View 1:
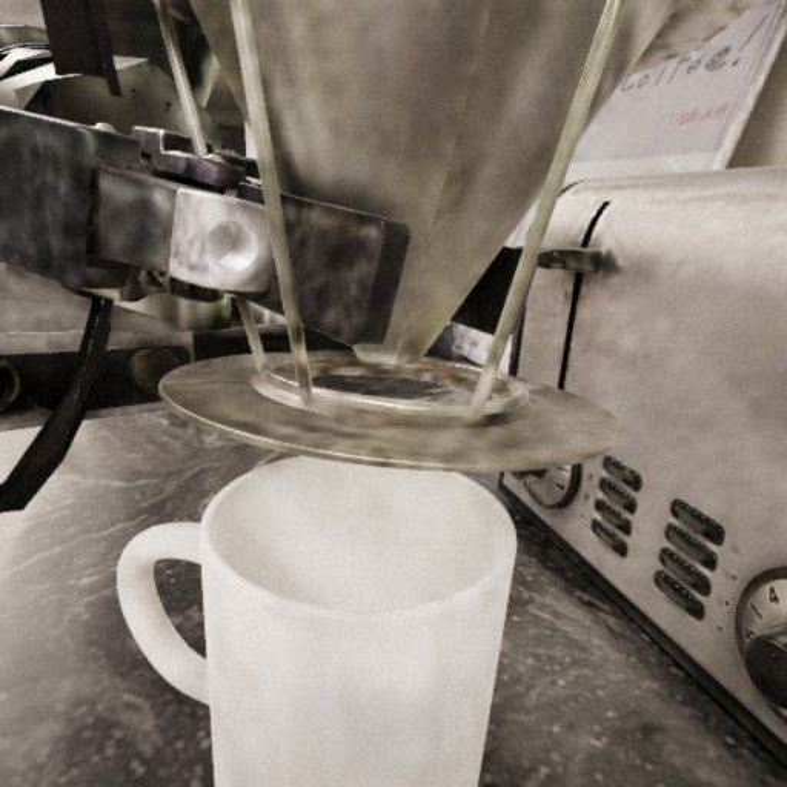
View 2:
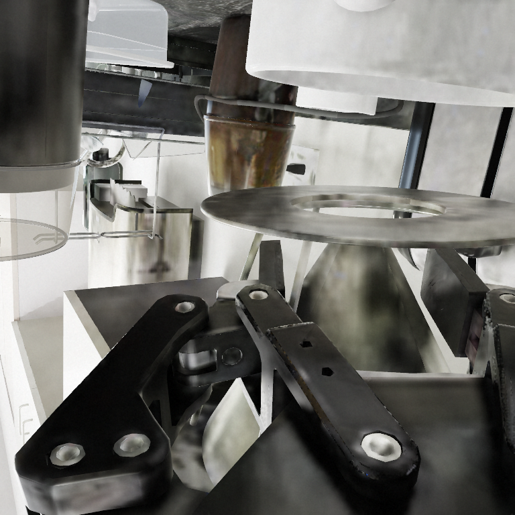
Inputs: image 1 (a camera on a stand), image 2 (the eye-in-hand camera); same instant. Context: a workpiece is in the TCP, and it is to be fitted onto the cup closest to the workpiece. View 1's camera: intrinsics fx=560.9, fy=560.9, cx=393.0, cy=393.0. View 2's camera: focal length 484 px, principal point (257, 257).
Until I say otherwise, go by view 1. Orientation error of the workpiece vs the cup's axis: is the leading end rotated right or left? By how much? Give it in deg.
2 degrees left

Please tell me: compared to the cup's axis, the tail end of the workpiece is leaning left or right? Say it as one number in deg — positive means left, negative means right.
-2

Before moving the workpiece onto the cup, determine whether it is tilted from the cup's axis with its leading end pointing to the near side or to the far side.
Near side

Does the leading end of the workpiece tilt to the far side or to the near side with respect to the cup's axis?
Near side

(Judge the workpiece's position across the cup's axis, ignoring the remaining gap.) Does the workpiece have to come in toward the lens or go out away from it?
out

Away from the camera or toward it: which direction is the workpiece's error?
Toward the camera.

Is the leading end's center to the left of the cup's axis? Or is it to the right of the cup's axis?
Right

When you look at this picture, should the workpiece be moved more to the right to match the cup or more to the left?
left
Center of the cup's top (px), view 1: (361, 511)
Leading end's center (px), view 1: (392, 395)
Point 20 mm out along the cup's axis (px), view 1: (365, 439)
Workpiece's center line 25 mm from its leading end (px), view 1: (403, 286)
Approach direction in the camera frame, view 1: [-0.06, 0.95, 0.30]
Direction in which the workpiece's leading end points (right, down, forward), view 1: [-0.10, 0.97, 0.21]
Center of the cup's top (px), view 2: (388, 90)
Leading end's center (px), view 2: (366, 204)
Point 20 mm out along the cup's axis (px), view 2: (374, 164)
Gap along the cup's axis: 32.6 mm
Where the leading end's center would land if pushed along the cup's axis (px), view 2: (386, 91)
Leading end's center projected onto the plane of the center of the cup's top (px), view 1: (384, 519)
